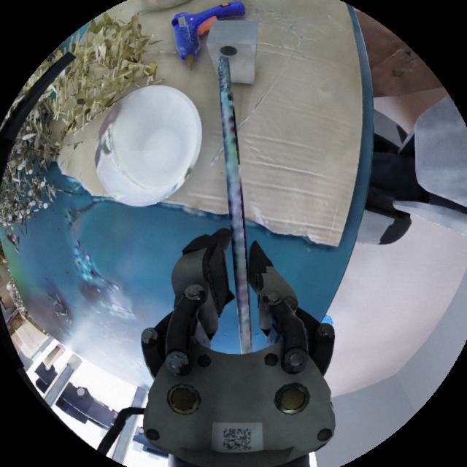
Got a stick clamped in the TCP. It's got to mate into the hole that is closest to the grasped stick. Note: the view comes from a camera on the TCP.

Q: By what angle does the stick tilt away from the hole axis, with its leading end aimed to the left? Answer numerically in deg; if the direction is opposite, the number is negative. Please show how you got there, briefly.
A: Leading end at (222, 59)
50 mm back along its center line: (226, 102)
If it were straight, that would be at (215, 106)
The difference has a component of 10.8 px to the right
At about 1.3 px/mm, that's 10.8 / 1.3 = 8.3 mm
Its rear end leans asin(8.3 / 50) = 10° that way, so its leading end points to the left
=> 10
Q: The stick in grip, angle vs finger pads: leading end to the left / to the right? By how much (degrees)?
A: 1° left
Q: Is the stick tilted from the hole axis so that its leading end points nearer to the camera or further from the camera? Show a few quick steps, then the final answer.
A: If it were straight, the stick would be seen about 52° from end-on
It's seen about 44° from end-on
Its rear end leans 52 - 44 = 8° nearer to the camera, so its leading end points further from the camera
=> further
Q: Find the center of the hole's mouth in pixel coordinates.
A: (228, 51)
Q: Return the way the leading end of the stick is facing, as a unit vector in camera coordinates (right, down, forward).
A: [-0.08, -0.98, -0.18]
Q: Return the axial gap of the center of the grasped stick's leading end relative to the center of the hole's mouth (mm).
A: 9.5
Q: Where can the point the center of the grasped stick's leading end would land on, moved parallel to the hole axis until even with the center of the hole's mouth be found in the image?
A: (224, 52)
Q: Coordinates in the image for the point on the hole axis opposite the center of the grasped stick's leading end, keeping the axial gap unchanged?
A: (227, 58)
